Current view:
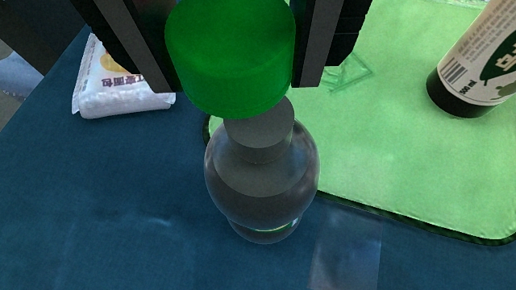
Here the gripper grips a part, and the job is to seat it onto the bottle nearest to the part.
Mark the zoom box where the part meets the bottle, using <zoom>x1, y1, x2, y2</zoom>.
<zoom>120, 0, 350, 230</zoom>
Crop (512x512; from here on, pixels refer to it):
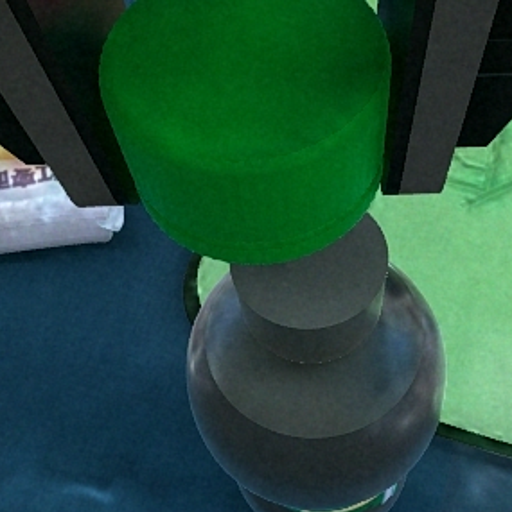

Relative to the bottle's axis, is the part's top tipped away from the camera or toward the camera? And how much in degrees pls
Away, 1°

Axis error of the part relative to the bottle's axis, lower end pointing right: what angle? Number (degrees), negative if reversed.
0

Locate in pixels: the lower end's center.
[260, 163]

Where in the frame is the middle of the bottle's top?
[308, 255]

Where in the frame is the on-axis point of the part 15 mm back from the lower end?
[245, 66]

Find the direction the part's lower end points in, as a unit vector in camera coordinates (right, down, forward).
[0.03, 0.43, 0.90]

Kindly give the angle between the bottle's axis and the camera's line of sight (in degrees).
31°

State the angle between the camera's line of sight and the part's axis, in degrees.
40°

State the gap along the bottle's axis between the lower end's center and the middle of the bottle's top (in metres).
0.0235 m

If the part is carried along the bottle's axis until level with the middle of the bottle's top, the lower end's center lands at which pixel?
[275, 258]
